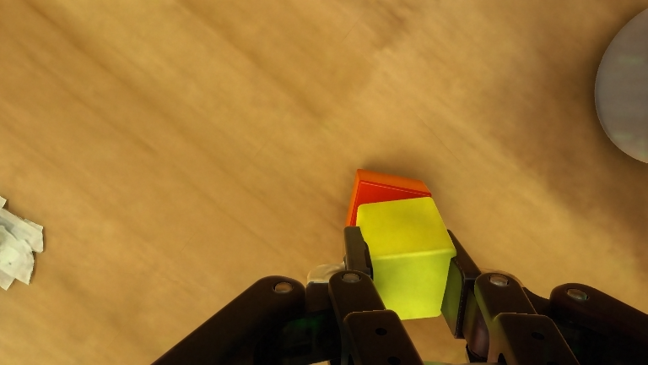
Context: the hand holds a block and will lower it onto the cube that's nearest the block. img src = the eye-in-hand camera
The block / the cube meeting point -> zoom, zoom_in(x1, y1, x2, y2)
zoom_in(270, 130, 500, 360)
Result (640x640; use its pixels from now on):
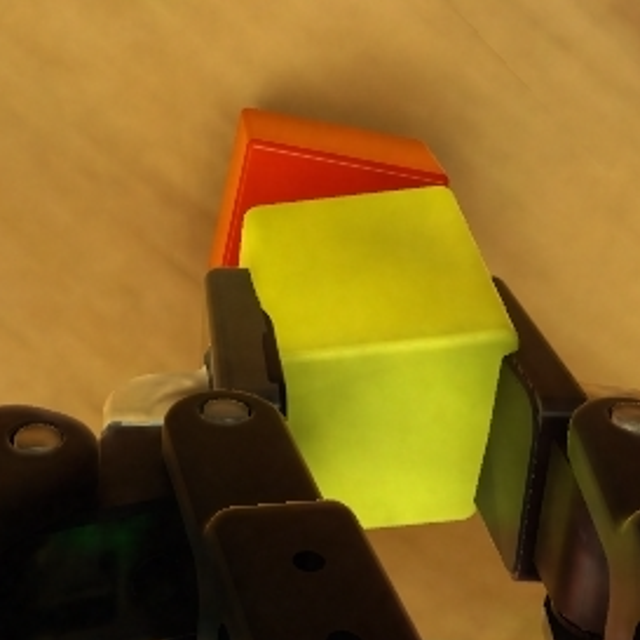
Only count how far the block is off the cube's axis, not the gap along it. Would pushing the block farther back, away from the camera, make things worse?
No
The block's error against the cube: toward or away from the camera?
Toward
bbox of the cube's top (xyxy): [208, 139, 452, 368]
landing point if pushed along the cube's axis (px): (321, 235)
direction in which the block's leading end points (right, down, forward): [-0.01, -0.47, 0.88]
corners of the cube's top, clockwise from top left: (246, 139), (452, 176), (407, 368), (208, 332)
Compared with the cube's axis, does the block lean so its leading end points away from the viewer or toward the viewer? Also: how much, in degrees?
15.9° toward
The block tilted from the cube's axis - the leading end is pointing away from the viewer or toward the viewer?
toward
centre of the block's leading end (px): (336, 279)
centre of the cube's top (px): (328, 255)
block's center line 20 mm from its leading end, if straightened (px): (353, 329)
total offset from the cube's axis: 3.5 mm
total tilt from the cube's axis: 16.1°
